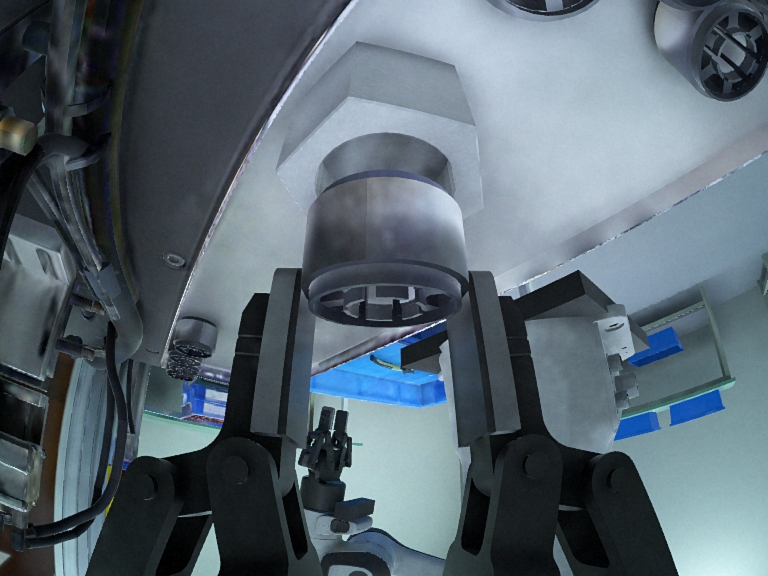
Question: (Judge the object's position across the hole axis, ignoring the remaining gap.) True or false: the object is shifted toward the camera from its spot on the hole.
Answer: True
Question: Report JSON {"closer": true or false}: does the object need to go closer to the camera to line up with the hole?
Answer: {"closer": false}
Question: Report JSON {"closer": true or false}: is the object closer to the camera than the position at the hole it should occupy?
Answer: {"closer": true}
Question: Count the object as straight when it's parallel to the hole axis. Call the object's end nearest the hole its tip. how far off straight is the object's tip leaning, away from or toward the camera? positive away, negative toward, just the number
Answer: -9°
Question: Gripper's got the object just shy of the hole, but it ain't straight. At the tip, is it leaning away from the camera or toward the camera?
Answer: Toward
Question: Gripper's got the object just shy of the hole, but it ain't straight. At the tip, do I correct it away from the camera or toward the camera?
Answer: Away
